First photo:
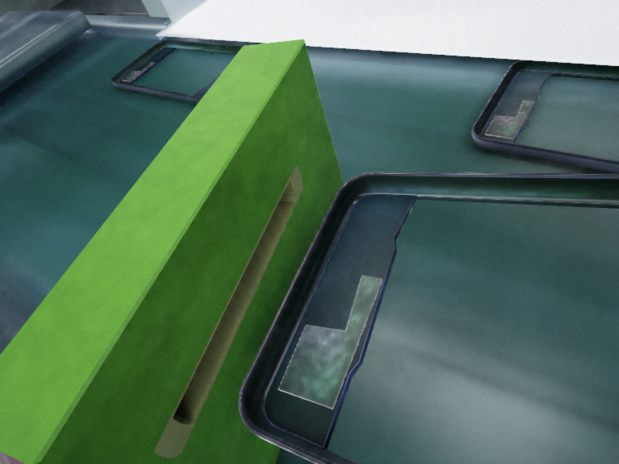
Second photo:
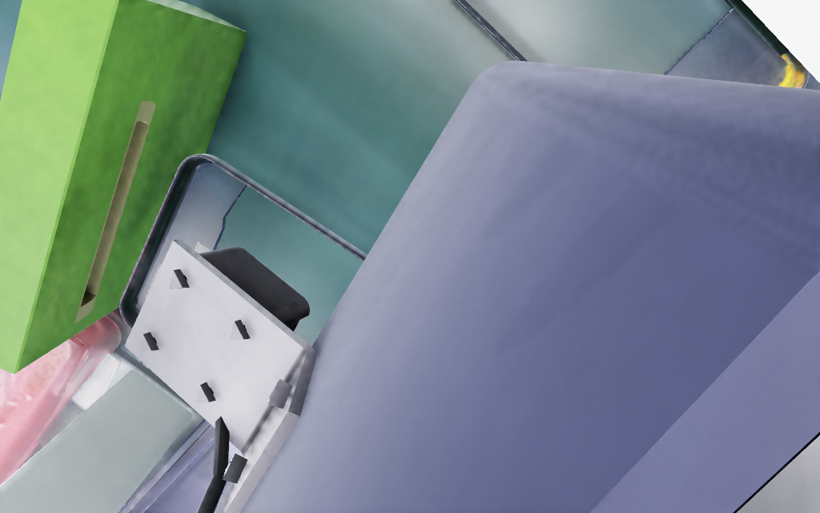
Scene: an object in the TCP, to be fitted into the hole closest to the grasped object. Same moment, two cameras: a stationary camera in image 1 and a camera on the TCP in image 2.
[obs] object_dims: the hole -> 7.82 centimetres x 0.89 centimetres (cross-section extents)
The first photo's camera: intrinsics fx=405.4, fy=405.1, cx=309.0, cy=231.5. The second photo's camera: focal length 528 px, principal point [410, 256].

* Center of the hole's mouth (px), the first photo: [247, 285]
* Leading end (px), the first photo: [300, 281]
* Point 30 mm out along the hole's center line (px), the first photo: [345, 302]
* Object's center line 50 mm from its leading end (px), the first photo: [502, 318]
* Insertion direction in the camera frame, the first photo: [-0.91, -0.09, 0.40]
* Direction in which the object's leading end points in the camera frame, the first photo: [-0.84, -0.09, 0.54]
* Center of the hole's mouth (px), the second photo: [113, 217]
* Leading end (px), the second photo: [154, 233]
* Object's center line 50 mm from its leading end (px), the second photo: [266, 307]
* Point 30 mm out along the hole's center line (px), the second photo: [187, 251]
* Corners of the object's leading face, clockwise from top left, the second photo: [182, 155], [195, 153], [129, 301], [115, 308]
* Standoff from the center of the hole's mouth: 17.2 mm
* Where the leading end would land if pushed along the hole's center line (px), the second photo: [110, 213]
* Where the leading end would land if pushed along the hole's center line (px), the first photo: [247, 273]

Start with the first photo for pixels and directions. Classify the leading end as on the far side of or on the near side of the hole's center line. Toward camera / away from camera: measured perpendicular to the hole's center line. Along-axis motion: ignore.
Near side

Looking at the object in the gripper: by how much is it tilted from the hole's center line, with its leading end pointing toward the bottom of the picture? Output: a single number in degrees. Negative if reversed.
-1

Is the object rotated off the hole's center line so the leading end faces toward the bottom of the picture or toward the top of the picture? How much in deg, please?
Up, 1 deg

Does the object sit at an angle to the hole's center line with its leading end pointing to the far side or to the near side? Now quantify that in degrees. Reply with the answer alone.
Far side, 9 deg

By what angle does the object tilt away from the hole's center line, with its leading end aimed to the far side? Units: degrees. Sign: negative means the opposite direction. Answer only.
9

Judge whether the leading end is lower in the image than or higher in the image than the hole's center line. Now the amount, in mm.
Higher, 3.5 mm

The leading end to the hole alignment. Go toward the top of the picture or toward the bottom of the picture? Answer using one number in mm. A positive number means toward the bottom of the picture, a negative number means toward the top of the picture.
3.5

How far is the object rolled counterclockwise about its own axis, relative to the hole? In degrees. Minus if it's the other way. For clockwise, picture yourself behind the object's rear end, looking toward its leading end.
1

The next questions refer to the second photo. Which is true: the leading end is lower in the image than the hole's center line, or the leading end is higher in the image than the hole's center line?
Higher

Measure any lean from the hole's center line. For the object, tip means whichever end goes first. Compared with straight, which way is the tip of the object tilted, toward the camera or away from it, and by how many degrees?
Away from the camera, 4°

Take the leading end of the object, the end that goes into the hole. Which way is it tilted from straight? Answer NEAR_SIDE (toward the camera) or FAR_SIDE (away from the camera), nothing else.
FAR_SIDE
